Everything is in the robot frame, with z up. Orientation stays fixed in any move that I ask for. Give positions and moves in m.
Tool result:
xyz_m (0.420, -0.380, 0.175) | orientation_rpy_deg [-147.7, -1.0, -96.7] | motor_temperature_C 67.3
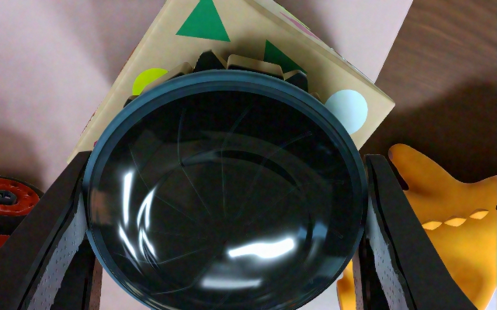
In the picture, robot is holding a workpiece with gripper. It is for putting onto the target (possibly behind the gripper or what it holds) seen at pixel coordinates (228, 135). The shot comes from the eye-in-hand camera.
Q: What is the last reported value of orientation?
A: [-147.7, -1.0, -96.7]
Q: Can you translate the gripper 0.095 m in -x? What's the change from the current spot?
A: (-0.095, 0.000, 0.000)
